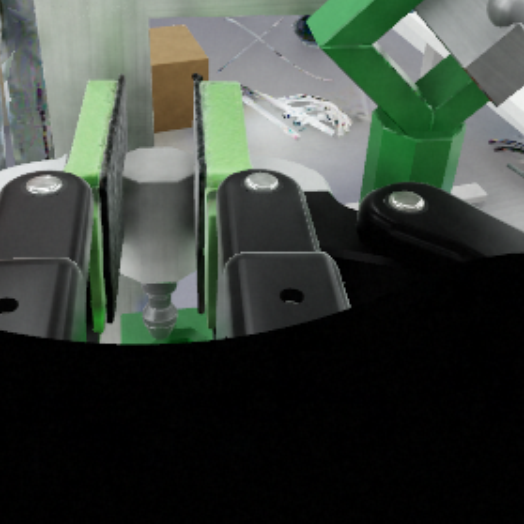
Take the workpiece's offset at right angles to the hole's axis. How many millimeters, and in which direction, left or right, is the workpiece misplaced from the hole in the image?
4 mm, left
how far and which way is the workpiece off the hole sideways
4 mm left
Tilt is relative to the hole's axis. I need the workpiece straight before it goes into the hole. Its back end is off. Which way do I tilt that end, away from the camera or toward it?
Toward the camera.
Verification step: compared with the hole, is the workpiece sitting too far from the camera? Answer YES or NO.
YES
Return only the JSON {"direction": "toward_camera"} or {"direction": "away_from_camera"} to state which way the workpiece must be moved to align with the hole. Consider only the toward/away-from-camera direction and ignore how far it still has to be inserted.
{"direction": "toward_camera"}
